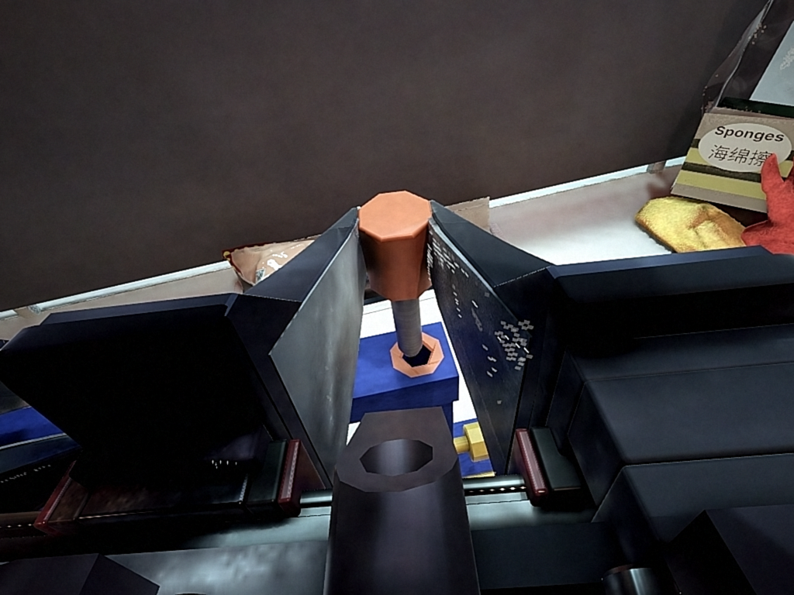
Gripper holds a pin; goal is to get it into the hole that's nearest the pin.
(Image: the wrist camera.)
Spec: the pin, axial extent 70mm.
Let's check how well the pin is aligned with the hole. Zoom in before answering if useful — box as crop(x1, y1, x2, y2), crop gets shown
crop(350, 300, 480, 430)
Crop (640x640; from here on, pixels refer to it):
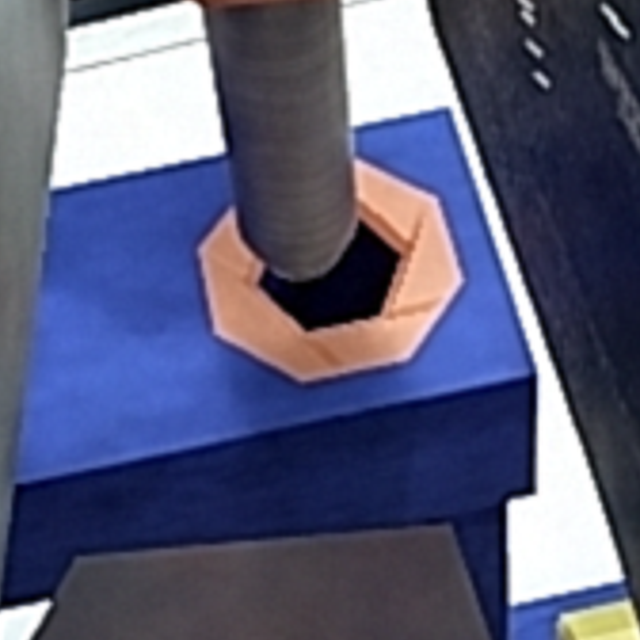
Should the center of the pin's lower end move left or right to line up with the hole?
Right
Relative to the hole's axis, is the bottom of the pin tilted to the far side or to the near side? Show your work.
Bottom at [301, 248]
30 mm back along its center line: [274, 25]
If it were straight, that would be at [265, 10]
The difference has a component of 16.4 px to the near side
At about 10.51 px/mm, that's 16.4 / 10.51 = 1.6 mm
Its top leans asin(1.6 / 30) = 3° that way, so its bottom points to the far side
So: Far side
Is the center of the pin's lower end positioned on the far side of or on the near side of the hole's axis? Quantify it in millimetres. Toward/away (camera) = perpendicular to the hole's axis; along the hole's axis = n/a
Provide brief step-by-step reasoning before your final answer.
Bottom at [301, 248], hole at [328, 264]
Gap along the axis ≈ 9.5 mm
Pushed straight in, it lands at [310, 309]
Its miss has a component of 42.7 px to the near side
Scale that way ≈ 9.65 px/mm
Offset = 42.7 / 9.65 = 4.4 mm
So: Near side, 4.4 mm
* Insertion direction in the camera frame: [0.11, 0.67, 0.73]
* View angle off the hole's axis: 34°
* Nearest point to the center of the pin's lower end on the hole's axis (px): [320, 201]
